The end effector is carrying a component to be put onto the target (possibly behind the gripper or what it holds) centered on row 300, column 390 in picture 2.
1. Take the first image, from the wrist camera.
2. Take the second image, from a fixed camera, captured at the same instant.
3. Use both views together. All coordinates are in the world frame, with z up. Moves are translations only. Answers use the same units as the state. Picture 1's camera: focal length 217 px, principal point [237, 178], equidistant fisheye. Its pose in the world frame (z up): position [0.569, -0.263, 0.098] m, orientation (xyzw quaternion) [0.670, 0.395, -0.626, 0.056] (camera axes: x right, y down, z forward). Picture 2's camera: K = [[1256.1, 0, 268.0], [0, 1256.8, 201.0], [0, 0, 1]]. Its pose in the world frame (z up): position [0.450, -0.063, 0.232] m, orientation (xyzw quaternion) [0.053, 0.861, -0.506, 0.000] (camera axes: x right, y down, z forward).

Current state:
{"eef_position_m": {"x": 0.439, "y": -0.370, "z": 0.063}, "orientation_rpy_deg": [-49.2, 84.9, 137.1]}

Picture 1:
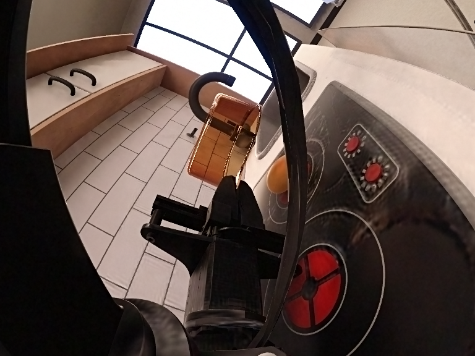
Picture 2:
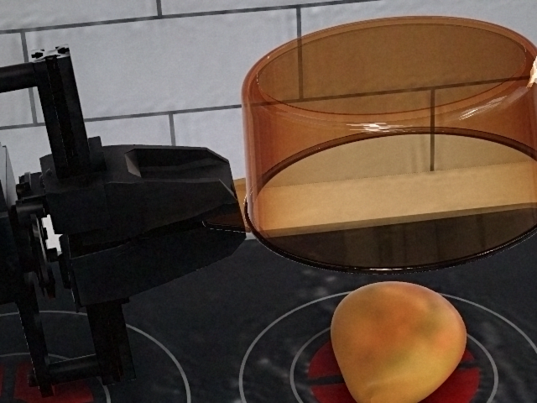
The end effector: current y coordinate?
-0.370

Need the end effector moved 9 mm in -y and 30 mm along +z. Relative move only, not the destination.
{"x": 0.000, "y": -0.009, "z": 0.030}
